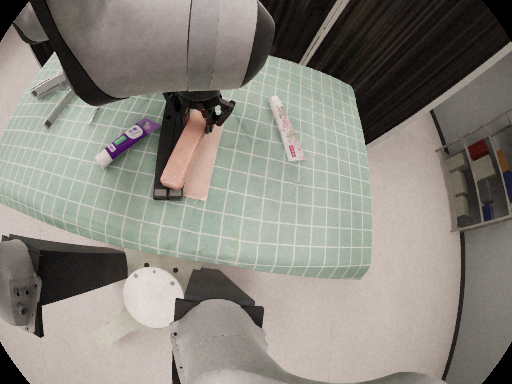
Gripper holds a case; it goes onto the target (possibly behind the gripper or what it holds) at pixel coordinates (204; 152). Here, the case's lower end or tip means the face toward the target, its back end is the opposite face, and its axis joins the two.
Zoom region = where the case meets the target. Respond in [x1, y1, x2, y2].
[100, 50, 270, 220]
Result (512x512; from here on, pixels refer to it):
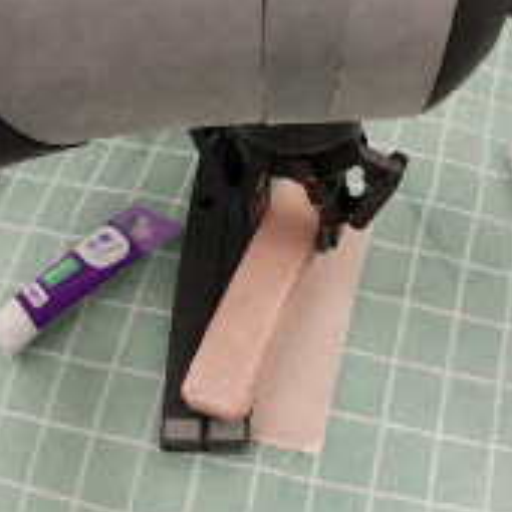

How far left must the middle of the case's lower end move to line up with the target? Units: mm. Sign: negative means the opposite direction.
-32.6

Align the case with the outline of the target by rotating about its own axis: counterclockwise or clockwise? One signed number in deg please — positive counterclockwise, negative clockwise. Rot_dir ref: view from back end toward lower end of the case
8.9

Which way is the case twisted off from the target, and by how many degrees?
Clockwise, 8.9°

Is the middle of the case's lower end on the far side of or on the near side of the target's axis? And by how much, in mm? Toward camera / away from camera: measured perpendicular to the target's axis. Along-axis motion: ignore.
Hard to tell from this view: probably between 2.0 mm to the far side and 12.0 mm to the far side. A closer look or another angle would help.

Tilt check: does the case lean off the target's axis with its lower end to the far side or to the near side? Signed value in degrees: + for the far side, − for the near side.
0.5
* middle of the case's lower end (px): [267, 286]
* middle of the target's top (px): [313, 309]
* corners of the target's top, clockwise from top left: [312, 191], [375, 204], [320, 456], [244, 441]
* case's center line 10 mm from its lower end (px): [267, 279]
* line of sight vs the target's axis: 27.0 degrees
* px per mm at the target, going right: 1.4
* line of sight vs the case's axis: 28.9 degrees
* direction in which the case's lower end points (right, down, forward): [-0.24, 0.27, 0.93]
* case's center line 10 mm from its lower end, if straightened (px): [267, 279]
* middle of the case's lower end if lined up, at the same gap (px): [314, 298]
